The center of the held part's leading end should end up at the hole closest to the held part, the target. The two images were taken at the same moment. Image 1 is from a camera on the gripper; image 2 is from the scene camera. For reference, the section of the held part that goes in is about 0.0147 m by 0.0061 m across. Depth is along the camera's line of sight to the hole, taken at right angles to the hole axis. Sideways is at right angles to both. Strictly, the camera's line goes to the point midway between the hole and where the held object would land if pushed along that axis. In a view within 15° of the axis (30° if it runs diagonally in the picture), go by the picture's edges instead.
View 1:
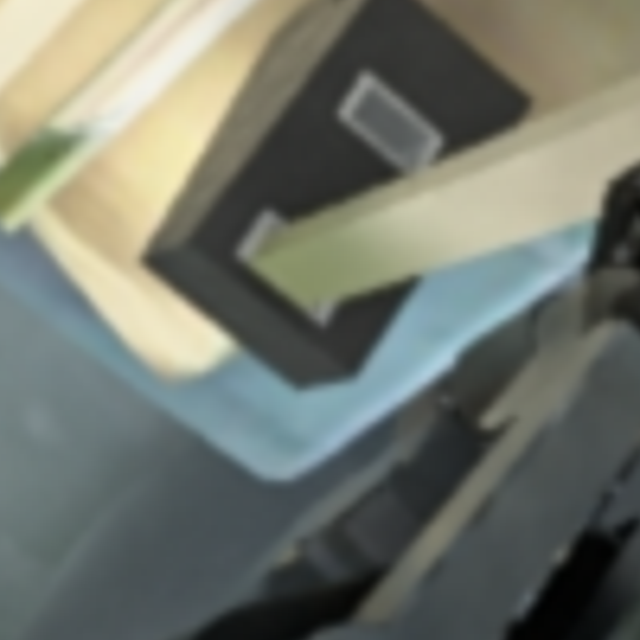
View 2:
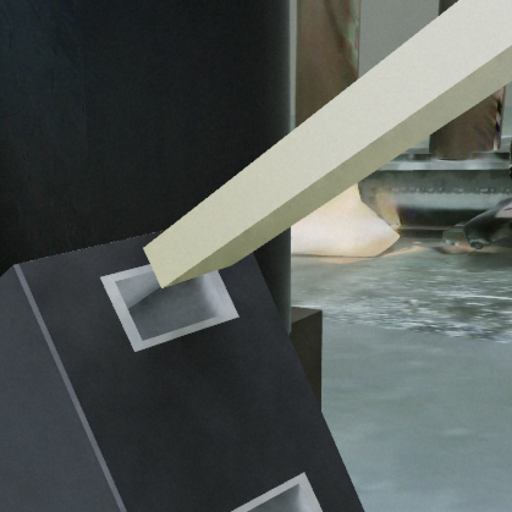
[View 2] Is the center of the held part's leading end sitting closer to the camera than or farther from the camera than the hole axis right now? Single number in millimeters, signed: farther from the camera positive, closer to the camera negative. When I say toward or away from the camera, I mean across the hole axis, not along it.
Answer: +3.0
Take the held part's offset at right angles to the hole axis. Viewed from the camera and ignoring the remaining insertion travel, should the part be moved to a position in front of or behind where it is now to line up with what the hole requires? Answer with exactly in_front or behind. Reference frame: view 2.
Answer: in_front
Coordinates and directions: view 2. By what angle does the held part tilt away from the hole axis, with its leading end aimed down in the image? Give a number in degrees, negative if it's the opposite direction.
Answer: 0
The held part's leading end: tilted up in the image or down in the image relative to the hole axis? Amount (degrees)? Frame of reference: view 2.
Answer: 0 degrees
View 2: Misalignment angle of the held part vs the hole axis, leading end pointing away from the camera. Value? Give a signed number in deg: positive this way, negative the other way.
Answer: 0
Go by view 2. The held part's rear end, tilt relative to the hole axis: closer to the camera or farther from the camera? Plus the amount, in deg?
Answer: 0 degrees
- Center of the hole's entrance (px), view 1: (294, 266)
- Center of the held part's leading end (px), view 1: (282, 273)
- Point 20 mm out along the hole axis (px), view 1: (337, 251)
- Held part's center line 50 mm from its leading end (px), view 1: (399, 231)
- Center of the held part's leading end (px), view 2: (187, 258)
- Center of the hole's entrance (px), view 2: (173, 297)
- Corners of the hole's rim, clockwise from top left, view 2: (114, 281), (202, 257), (226, 313), (140, 341)
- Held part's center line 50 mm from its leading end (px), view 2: (494, 37)
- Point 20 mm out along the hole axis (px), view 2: (265, 236)
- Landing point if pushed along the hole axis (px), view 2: (172, 269)
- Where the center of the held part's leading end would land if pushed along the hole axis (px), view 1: (274, 276)
